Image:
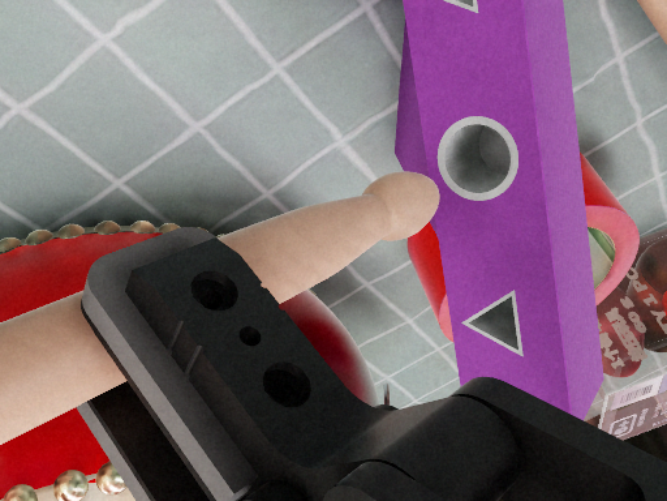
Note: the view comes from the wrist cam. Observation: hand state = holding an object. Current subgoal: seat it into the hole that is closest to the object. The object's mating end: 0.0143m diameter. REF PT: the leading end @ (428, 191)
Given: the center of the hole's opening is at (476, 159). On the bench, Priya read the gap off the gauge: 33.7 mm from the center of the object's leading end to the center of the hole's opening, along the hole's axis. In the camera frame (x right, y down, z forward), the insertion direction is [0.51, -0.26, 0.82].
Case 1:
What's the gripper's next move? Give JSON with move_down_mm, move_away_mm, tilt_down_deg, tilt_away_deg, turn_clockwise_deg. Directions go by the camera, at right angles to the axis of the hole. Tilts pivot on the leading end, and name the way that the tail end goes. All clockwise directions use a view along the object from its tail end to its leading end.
{"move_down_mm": -2.3, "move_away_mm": 0.0, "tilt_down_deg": 1, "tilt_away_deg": -14, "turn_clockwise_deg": 0}

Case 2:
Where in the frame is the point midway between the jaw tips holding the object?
(151, 331)

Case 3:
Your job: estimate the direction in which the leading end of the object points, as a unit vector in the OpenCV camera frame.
[0.68, -0.32, 0.66]

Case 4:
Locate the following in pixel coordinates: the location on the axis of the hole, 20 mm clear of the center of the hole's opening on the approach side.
(447, 172)

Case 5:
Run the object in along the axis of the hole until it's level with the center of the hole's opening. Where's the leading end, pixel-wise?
(480, 167)

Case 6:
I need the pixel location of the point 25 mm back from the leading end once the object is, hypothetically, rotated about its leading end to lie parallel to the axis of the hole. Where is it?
(377, 216)
